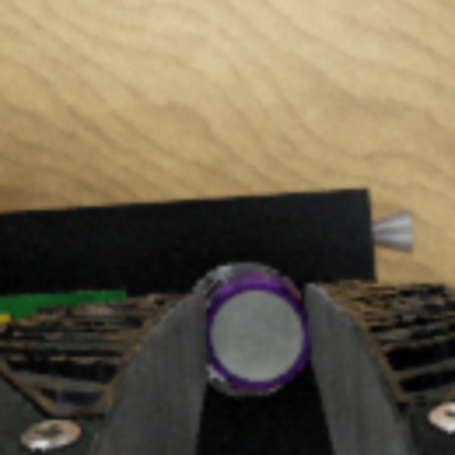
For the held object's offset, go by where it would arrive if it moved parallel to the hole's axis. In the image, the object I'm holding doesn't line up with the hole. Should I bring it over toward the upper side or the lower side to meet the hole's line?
lower
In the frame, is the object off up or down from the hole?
up
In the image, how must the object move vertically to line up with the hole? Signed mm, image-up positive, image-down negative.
-1 mm
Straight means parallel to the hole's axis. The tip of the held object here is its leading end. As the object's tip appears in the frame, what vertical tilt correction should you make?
Tip tilted down
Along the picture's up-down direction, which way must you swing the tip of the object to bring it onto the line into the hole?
Downward
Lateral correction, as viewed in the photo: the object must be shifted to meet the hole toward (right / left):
Left
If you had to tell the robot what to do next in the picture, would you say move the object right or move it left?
I'd say move it left.
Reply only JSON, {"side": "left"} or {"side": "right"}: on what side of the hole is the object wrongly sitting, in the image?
{"side": "right"}
